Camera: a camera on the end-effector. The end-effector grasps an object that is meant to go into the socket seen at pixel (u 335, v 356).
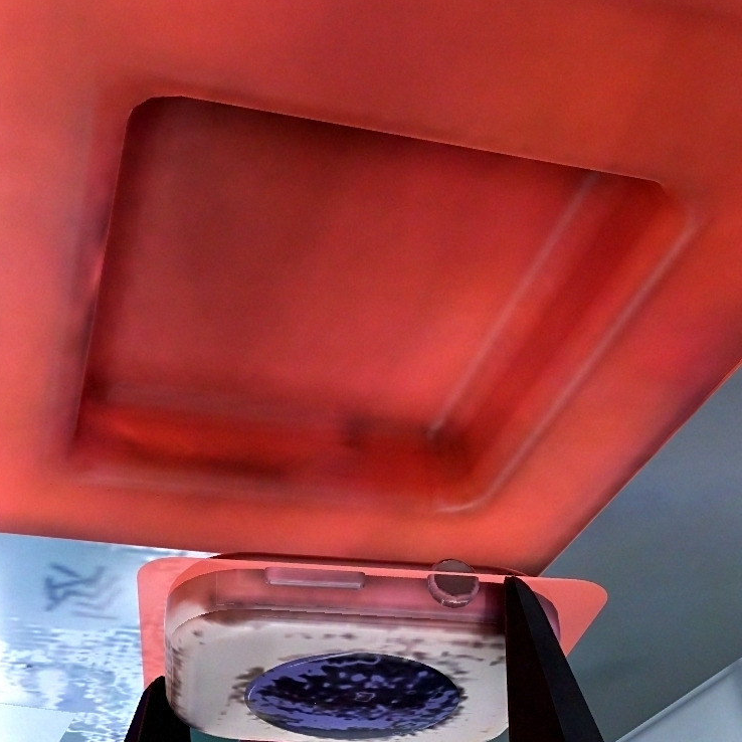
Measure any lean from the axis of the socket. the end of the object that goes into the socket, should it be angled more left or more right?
left

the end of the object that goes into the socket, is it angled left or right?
right

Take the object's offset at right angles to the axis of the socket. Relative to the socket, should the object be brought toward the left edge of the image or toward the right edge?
It should be brought toward the right edge.

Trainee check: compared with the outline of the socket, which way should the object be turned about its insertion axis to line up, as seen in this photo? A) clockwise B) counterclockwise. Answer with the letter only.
A

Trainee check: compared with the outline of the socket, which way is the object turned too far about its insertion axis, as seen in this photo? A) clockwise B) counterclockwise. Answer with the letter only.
B

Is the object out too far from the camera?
Yes

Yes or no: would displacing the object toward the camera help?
Yes
